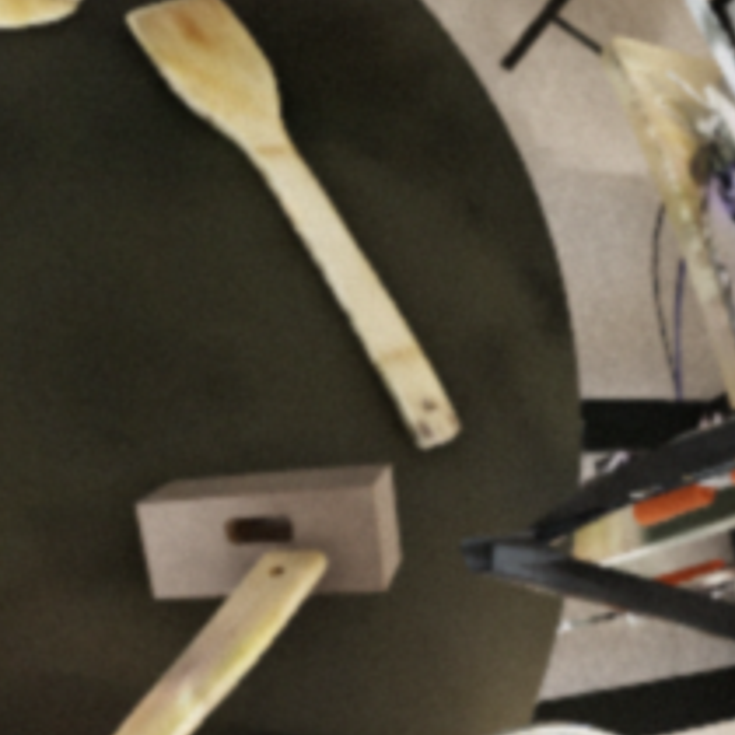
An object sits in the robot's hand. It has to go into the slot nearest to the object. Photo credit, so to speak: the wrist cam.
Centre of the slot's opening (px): (258, 530)
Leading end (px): (298, 557)
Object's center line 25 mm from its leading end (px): (270, 591)
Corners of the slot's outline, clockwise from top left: (222, 519), (291, 515), (295, 541), (227, 545)
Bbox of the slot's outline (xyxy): [222, 515, 295, 545]
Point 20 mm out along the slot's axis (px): (242, 545)
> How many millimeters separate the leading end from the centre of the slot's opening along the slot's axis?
Hard to tell at this size: roughly 0 to 13 mm. A closer look would settle it.
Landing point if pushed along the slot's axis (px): (301, 554)
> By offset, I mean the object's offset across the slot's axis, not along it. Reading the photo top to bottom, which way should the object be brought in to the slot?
Toward the top
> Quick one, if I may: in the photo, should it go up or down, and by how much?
Up, 6.2 mm
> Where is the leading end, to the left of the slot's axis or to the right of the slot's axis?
Right
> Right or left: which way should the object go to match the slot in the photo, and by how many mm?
Left, 17.2 mm
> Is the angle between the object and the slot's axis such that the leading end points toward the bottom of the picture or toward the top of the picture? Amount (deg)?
Up, 12°
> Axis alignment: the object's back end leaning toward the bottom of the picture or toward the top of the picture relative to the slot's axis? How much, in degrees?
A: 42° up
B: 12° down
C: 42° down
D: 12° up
B
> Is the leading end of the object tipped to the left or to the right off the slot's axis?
Right
